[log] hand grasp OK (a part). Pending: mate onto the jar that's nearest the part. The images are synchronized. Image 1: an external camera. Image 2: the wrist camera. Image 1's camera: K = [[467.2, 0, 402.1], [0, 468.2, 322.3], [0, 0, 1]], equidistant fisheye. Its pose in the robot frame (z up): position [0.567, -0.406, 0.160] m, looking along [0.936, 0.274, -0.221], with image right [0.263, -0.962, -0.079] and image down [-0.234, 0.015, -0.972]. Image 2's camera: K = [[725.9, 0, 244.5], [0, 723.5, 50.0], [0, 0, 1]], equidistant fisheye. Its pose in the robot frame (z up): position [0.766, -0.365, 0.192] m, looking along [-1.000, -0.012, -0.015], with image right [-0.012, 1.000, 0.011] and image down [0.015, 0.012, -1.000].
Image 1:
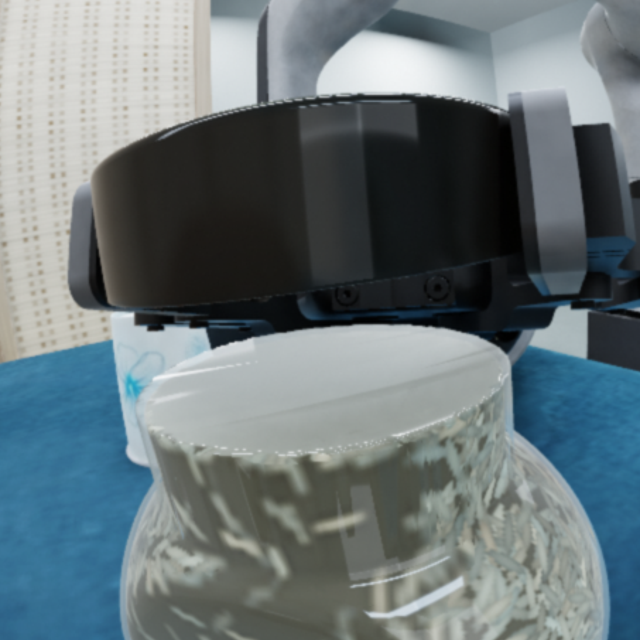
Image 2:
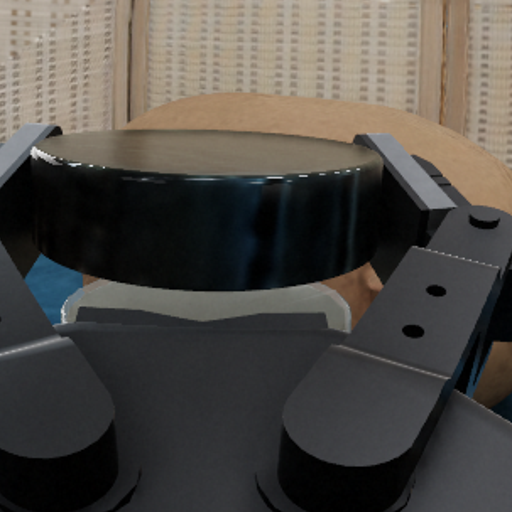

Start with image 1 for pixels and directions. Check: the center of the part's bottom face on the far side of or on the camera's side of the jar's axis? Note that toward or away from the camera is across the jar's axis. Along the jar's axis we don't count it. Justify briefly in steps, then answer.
Image 1: lower end at (318, 260), jar at (319, 364)
Image 2: lower end at (205, 237), jar at (206, 305)
Let g be the gap along the axis, d the offset away from image 1's camera, and s the offset to the right in image 1
s ≈ 1.8 mm
In image 1 it looks 16.0 mm out along the axis: 0.96 g + 0.29 d = 16.0
In image 2 it looks 13.0 mm out along the axis: 0.93 g - 0.33 d - 0.14 s = 13.0
Solving: g = 15.6 mm, d = 3.7 mm
=> Far side
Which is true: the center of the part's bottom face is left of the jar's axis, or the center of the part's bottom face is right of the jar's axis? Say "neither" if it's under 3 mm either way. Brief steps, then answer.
Lower end at (318, 260), jar at (319, 364)
Gap along the axis ≈ 15.6 mm
Pushed straight on, it lands at (329, 356)
Its miss has a component of 11.4 px right
Scale that way ≈ 6.32 px/mm
Offset = 11.4 / 6.32 = 1.8 mm
=> neither
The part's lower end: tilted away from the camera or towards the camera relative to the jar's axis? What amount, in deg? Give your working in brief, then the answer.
If it were straight, the part would be seen about 86° from end-on
It's seen about 85° from end-on
Its top leans 86 - 85 = 1° towards the camera, so its lower end points away from the camera
=> Away, 1°
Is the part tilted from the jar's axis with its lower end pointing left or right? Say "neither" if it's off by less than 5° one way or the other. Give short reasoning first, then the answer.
Lower end at (318, 260)
10 mm back along its center line: (311, 196)
If it were straight, that would be at (312, 196)
The difference has a component of 1.8 px left
At about 6.49 px/mm, that's 1.8 / 6.49 = 0.3 mm
Its top leans asin(0.3 / 10) = 2° that way, so its lower end points right
=> neither
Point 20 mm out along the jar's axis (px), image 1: (304, 233)
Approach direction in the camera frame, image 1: [0.08, 0.97, 0.22]
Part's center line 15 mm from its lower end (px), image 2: (207, 159)
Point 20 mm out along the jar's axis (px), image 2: (206, 209)
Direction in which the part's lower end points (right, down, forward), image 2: [-0.03, 1.00, 0.00]
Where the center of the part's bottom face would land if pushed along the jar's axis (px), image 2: (205, 313)
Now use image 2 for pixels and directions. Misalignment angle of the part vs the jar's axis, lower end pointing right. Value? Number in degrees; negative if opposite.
-1
